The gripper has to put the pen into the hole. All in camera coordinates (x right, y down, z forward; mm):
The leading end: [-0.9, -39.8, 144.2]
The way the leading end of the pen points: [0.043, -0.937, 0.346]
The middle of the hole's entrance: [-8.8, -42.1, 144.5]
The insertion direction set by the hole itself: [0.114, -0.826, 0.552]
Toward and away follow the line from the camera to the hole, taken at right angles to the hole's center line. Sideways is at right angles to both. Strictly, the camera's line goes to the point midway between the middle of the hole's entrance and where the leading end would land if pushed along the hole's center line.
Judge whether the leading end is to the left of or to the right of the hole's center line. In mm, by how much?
right, 8.1 mm
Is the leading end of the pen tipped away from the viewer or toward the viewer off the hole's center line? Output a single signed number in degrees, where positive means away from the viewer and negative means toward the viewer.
-13
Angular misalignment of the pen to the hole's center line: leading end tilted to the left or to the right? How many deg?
left, 6 deg
